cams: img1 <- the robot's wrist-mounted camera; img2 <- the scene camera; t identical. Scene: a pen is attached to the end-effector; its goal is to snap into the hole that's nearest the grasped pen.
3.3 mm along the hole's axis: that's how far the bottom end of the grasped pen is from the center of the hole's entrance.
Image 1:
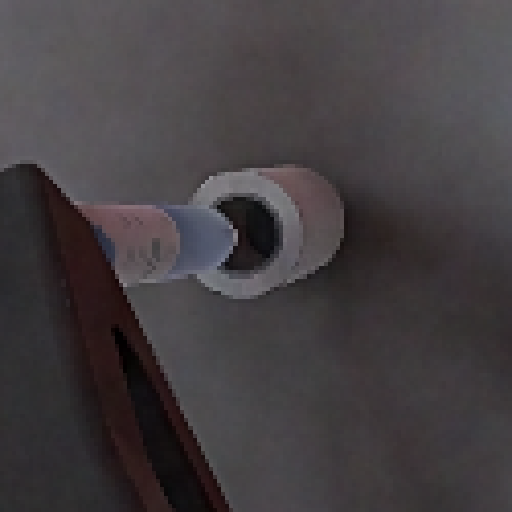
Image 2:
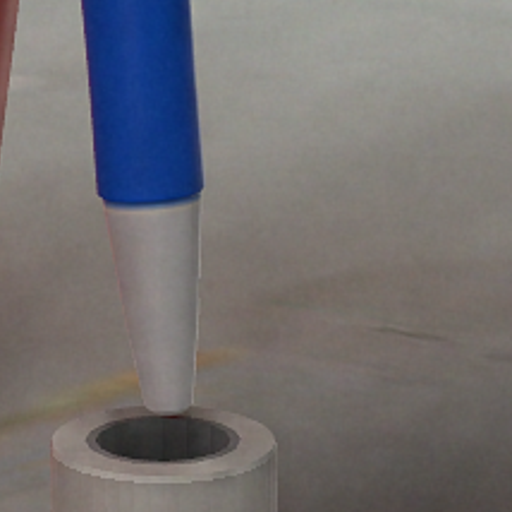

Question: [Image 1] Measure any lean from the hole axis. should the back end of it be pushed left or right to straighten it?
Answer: left
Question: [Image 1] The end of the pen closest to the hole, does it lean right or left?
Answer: It leans left.
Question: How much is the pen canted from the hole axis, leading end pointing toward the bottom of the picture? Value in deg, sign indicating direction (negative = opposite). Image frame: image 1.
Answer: 3
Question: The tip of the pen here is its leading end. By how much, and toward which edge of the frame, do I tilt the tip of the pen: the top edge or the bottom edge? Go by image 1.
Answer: 3° toward the top edge
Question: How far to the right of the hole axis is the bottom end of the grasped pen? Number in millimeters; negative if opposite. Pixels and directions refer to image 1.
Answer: -2
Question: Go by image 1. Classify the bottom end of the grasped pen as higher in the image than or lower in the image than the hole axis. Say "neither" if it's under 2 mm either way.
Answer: neither
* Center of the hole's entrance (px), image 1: [240, 234]
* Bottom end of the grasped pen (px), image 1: [224, 236]
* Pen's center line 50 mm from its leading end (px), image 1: [160, 243]
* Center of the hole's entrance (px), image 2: [162, 439]
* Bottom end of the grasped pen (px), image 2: [169, 412]
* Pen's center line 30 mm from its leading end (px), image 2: [144, 99]
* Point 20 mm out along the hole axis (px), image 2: [160, 236]
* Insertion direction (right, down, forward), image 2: [0.02, 0.98, 0.19]
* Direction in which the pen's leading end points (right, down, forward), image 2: [0.09, 0.99, 0.11]
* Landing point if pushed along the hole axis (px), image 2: [169, 445]
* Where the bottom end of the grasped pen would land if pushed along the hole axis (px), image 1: [229, 235]
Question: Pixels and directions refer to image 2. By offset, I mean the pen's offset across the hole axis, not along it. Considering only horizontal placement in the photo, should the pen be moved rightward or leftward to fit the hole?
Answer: It should be moved leftward.
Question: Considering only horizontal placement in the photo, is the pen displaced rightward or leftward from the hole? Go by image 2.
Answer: It's displaced rightward.
